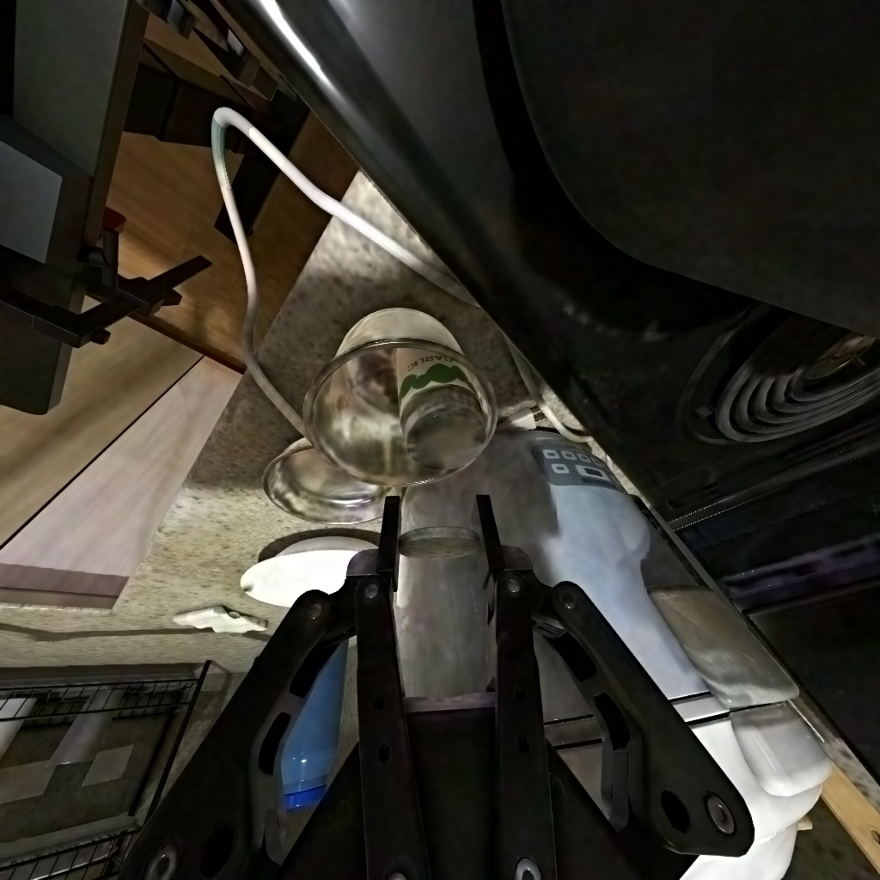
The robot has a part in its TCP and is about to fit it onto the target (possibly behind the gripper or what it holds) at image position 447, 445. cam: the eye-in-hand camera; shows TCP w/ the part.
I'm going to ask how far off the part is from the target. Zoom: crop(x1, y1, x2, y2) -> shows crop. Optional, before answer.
crop(360, 380, 580, 600)
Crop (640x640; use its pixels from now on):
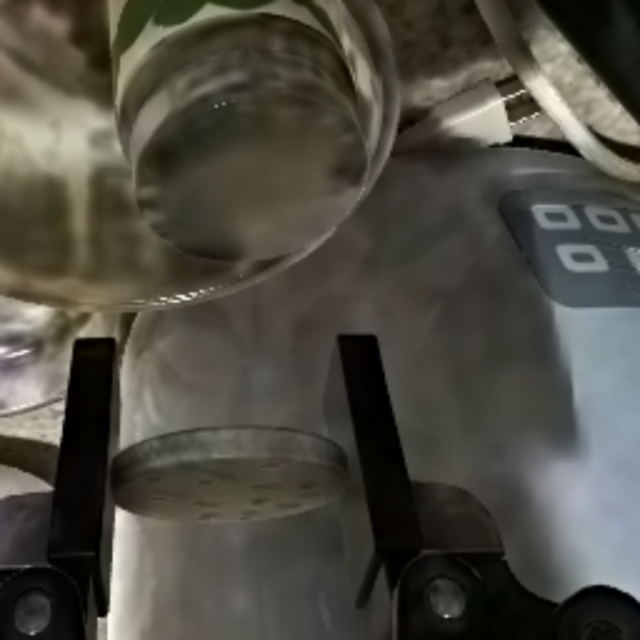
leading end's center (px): x=227, y=462
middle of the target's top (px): x=253, y=189
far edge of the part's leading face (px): x=238, y=493
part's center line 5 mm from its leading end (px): x=229, y=494
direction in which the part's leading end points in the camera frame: [-0.05, -0.80, 0.59]
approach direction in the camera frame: [-0.13, -0.69, 0.71]
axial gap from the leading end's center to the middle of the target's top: 34.5 mm
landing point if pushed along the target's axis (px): x=205, y=294
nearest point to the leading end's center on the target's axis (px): x=289, y=363
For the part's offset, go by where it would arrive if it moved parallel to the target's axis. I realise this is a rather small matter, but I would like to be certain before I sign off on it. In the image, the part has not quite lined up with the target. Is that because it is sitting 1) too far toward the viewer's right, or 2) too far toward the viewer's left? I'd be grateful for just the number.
2
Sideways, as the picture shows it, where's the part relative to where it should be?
Too far left
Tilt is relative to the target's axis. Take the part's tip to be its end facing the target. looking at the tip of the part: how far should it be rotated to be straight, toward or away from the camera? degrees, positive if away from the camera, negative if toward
+9°
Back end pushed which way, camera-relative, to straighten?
Toward the camera.
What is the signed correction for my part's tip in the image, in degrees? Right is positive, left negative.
-5°
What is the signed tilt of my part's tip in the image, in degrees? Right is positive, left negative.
5°
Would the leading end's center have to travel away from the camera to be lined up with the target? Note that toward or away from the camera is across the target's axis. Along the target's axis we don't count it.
no
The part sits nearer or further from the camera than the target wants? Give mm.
Further, 27.0 mm.
